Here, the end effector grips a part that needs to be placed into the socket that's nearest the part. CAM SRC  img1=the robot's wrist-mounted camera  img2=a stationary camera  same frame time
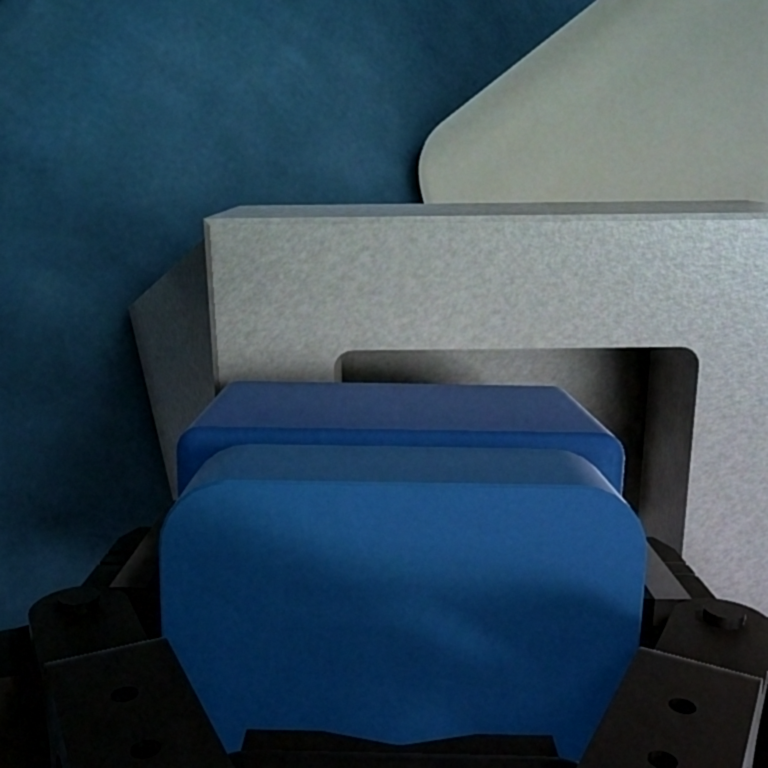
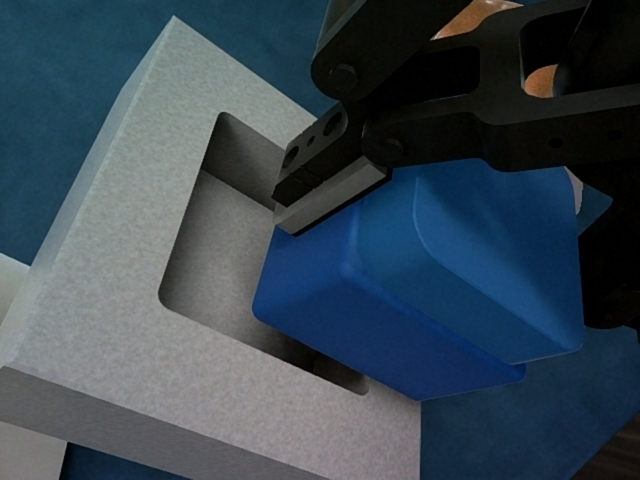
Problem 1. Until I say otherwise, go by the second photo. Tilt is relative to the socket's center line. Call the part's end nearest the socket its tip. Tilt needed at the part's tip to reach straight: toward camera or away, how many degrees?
Toward, 3°
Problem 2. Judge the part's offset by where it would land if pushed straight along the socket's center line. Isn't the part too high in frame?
No
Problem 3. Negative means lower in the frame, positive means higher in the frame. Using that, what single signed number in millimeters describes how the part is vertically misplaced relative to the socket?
-14.9 mm
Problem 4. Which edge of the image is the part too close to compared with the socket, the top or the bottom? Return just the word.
bottom
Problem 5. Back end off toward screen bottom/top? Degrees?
Toward screen bottom, 2°
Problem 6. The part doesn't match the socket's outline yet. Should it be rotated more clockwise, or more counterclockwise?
It should be rotated more counterclockwise.
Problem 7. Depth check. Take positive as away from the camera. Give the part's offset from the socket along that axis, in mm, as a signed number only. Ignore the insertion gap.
+18.5
